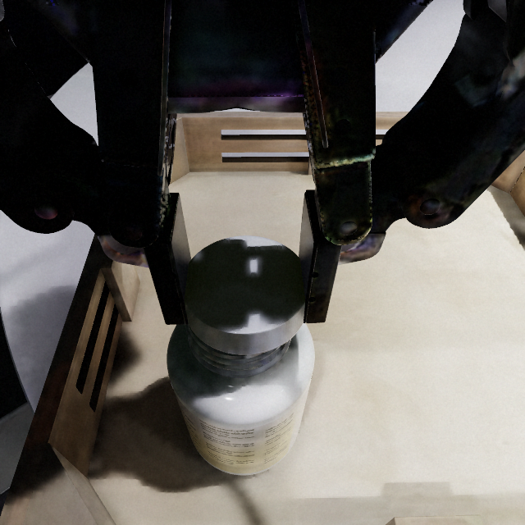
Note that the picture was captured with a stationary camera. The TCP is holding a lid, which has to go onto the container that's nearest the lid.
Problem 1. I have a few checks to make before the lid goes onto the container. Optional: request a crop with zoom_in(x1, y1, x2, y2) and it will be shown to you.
zoom_in(160, 180, 350, 370)
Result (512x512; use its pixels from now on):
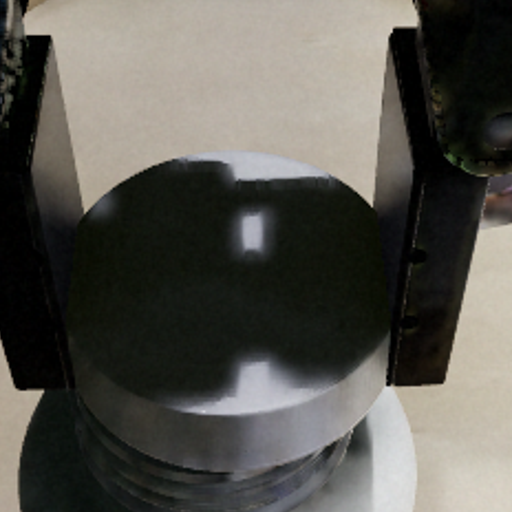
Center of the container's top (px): (214, 352)
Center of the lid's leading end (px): (232, 327)
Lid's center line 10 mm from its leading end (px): (230, 275)
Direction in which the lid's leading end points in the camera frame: [-0.01, 0.67, 0.74]
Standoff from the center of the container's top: 5 mm
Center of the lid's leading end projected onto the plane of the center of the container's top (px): (232, 349)

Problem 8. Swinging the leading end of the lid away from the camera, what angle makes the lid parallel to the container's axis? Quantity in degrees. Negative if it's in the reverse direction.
1

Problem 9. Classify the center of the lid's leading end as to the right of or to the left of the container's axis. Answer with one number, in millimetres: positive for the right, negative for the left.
2

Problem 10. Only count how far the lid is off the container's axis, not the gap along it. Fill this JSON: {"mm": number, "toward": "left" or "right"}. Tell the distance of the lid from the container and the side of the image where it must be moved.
{"mm": 2, "toward": "left"}

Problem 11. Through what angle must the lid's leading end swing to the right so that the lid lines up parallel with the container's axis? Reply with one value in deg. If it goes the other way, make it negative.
0
